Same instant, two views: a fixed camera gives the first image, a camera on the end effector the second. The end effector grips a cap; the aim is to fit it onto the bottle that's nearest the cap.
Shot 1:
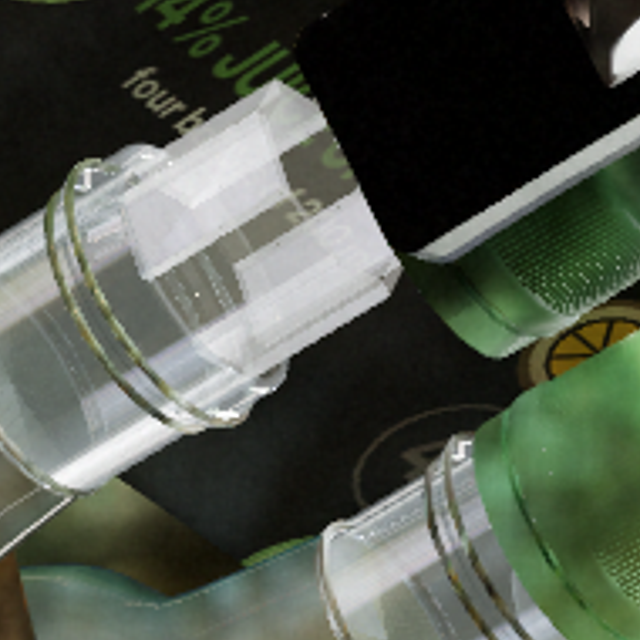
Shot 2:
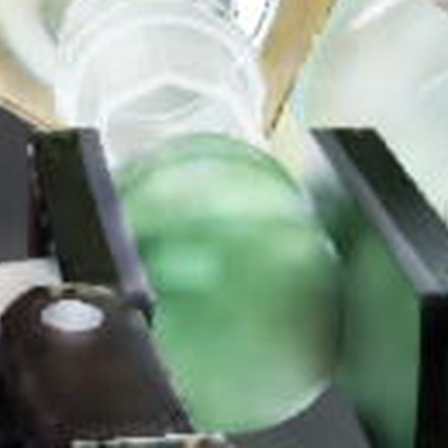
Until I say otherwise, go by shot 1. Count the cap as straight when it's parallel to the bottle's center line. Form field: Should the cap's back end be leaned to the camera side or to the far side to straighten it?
The back end should be leaned 4° to the camera side.
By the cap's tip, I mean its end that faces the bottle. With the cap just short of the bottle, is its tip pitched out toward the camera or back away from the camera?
Out toward the camera
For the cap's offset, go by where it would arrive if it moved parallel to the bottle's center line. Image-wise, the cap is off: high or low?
Low
